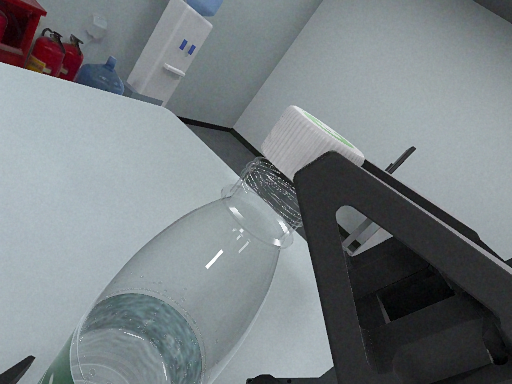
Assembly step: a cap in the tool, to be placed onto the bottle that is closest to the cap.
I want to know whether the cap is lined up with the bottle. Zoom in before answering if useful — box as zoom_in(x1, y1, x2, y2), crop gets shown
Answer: zoom_in(210, 70, 350, 210)
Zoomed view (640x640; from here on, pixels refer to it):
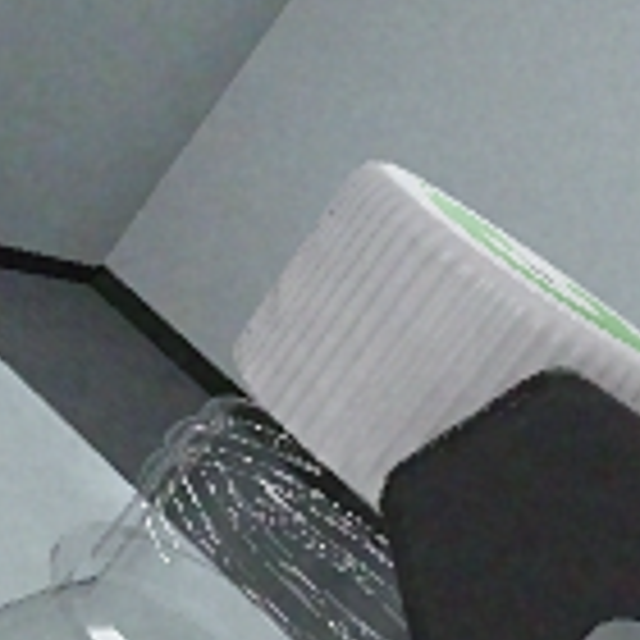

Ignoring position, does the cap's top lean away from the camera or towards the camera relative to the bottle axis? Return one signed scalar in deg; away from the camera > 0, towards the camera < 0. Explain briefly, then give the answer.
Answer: If it were straight, the cap would be seen about 80° from end-on
It's seen about 77° from end-on
Its top leans 80 - 77 = 3° towards the camera, so its lower end points away from the camera
So: -3

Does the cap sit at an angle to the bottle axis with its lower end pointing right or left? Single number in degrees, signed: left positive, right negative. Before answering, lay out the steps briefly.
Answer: Lower end at x=404, y=458
10 mm back along its center line: x=483, y=352
If it were straight, that would be at x=490, y=357
The difference has a component of 8.1 px left
At about 13.44 px/mm, that's 8.1 / 13.44 = 0.6 mm
Its top leans asin(0.6 / 10) = 3° that way, so its lower end points right
So: -3

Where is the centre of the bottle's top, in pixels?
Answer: x=351, y=506

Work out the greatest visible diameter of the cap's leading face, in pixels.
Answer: 413 px

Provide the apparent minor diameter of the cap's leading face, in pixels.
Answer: 95 px

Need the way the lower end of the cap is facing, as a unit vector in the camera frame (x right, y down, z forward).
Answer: [-0.54, 0.76, 0.36]

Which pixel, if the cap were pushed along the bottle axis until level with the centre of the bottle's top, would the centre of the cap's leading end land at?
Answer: x=361, y=508
